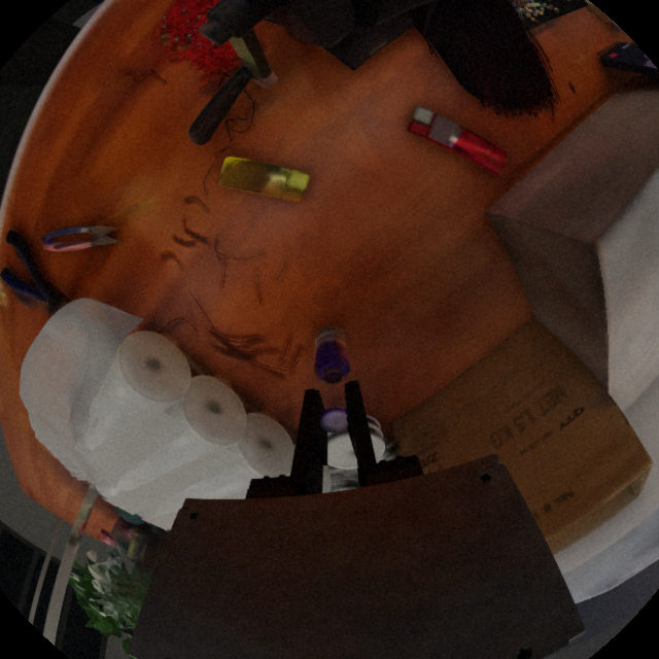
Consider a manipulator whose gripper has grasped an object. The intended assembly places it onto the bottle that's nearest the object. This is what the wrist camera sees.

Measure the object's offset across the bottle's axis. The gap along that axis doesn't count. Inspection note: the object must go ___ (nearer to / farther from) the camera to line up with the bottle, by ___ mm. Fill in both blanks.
Nearer to, 6.5 mm
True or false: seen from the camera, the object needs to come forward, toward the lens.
True
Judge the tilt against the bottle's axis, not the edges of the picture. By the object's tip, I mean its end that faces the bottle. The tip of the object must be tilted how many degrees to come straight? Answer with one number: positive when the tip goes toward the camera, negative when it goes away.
+13°
